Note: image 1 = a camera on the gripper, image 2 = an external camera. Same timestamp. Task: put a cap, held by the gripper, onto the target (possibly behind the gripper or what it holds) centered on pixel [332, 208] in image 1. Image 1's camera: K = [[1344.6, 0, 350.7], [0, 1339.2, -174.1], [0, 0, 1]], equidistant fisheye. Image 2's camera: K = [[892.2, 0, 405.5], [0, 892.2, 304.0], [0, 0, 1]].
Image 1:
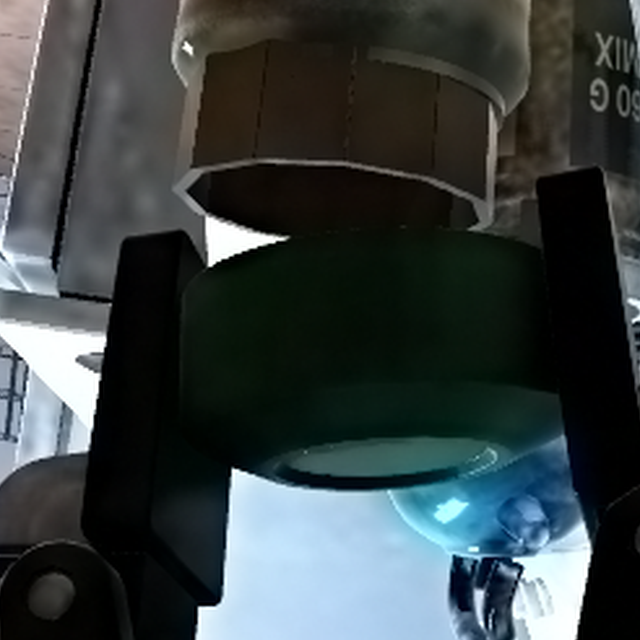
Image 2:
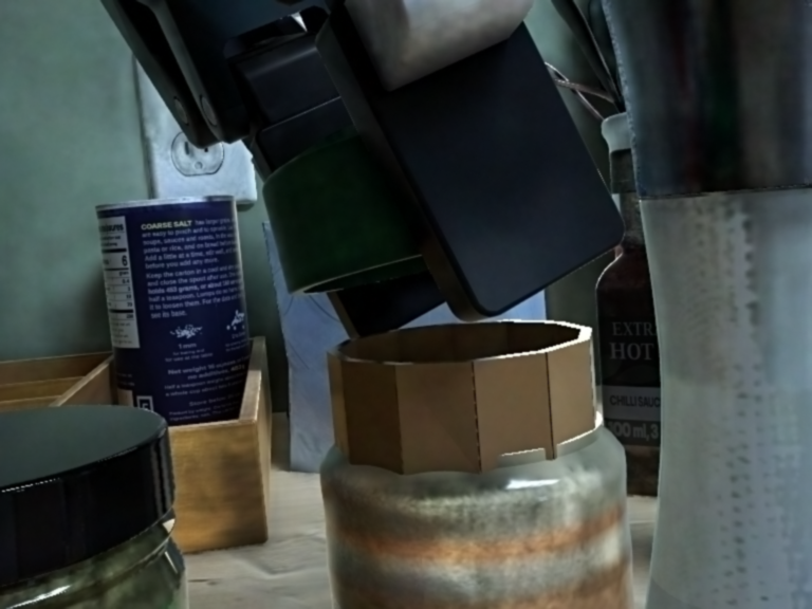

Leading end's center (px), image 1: (374, 298)
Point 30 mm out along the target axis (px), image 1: (305, 477)
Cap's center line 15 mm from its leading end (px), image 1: (383, 433)
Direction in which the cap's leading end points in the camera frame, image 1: [-0.05, -0.77, 0.64]
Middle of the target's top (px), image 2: (459, 339)
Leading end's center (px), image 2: (433, 262)
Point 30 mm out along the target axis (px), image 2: (441, 110)
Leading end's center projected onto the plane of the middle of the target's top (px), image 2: (439, 335)
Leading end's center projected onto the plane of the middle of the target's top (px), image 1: (382, 207)

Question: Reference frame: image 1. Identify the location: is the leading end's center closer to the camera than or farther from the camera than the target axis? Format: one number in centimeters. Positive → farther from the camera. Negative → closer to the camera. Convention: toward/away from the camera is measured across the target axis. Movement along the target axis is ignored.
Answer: -0.20

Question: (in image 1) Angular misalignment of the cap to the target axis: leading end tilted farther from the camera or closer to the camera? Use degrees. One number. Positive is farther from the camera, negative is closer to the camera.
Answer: 8

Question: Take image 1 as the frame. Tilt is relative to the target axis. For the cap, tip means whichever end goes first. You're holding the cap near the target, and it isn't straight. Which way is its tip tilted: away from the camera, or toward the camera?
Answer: away

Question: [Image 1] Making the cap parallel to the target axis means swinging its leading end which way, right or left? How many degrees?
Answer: Right, 8°

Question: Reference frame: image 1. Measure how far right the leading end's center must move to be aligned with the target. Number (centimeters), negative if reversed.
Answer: -0.54

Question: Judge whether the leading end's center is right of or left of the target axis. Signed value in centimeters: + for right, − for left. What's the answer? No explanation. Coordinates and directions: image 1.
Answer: 0.54

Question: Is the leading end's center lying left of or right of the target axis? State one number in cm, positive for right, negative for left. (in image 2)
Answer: -0.26
